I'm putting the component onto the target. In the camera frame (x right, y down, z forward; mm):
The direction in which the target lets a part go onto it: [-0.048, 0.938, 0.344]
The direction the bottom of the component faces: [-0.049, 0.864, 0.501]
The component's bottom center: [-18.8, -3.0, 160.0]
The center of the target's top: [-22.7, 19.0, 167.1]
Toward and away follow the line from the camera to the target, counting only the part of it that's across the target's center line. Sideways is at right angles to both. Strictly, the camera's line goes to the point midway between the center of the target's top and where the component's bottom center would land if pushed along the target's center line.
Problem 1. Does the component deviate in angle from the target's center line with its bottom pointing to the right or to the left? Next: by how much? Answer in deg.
1.1 deg right

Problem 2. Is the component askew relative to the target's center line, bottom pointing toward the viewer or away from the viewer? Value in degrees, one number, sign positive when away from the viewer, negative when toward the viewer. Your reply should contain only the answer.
9.9

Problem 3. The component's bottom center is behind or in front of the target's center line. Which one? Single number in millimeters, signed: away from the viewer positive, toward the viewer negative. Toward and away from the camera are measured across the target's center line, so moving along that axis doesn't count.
1

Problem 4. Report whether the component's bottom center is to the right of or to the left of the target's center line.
Right
